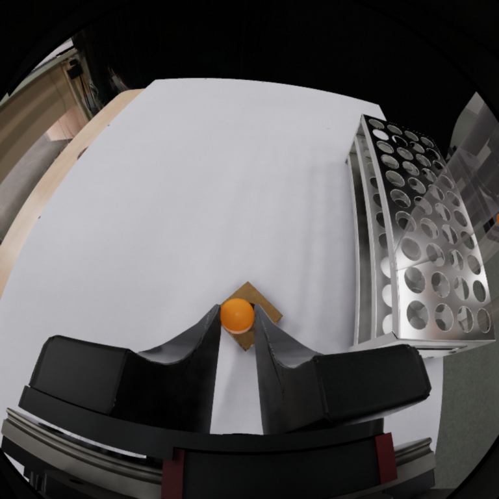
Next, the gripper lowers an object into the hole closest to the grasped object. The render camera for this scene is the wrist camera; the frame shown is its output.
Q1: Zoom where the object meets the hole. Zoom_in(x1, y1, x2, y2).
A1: zoom_in(190, 270, 290, 370)
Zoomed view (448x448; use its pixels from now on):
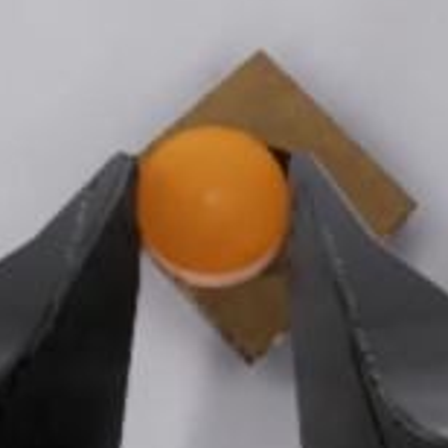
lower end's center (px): (214, 214)
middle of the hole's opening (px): (260, 210)
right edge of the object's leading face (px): (287, 215)
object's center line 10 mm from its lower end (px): (211, 199)
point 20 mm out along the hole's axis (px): (264, 180)
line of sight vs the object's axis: 12 degrees
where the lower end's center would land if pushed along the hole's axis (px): (216, 250)

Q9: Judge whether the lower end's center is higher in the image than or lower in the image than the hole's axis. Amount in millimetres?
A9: lower, 7.1 mm

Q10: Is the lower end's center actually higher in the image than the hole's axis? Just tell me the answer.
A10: no

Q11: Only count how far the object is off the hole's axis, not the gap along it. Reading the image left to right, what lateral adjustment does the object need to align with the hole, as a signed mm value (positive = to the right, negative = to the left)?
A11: +7.3 mm

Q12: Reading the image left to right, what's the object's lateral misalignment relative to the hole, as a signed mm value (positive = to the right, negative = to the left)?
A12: -7.3 mm
